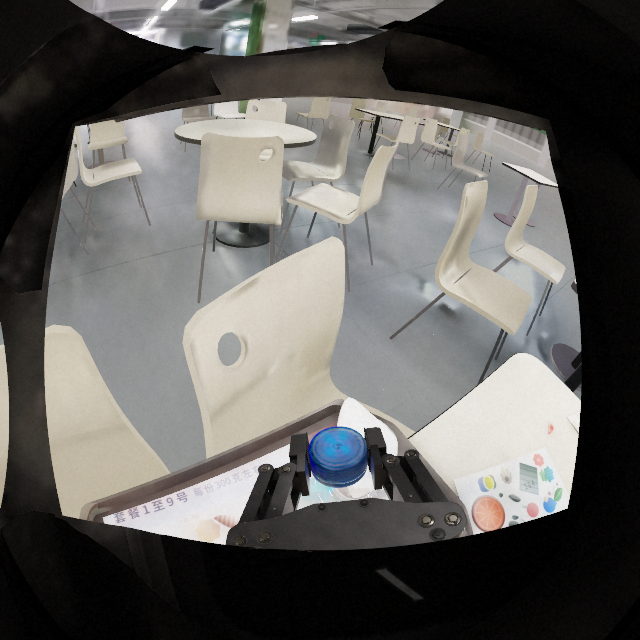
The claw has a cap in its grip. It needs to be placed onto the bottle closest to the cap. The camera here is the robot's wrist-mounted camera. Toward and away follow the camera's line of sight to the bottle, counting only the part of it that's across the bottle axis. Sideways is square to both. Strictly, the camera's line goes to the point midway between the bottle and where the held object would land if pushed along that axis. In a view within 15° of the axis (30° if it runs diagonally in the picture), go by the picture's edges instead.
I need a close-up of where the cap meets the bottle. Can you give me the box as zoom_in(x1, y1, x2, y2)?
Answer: zoom_in(280, 400, 420, 540)
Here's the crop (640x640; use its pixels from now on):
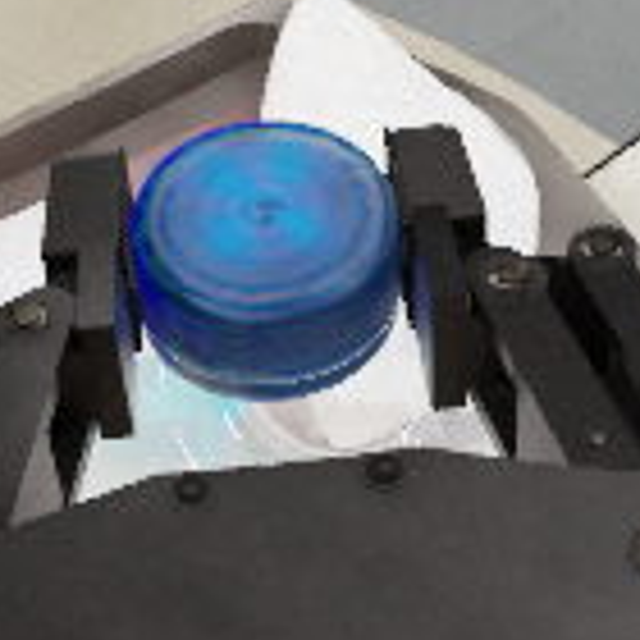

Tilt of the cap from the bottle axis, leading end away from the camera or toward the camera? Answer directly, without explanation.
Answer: toward

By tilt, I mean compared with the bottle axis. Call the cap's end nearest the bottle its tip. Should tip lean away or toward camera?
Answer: away

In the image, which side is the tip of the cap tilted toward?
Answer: Right

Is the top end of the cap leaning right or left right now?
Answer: Left

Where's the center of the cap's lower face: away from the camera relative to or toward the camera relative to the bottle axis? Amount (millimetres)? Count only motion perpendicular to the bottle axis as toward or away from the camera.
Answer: toward, 11.1 mm

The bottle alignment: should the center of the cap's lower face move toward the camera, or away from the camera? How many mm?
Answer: away, 11.1 mm
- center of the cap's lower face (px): [269, 298]
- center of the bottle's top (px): [371, 325]
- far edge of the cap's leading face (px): [333, 212]
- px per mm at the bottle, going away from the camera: 6.7
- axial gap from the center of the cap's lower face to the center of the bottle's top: 13.8 mm
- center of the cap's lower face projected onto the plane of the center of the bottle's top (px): [246, 336]
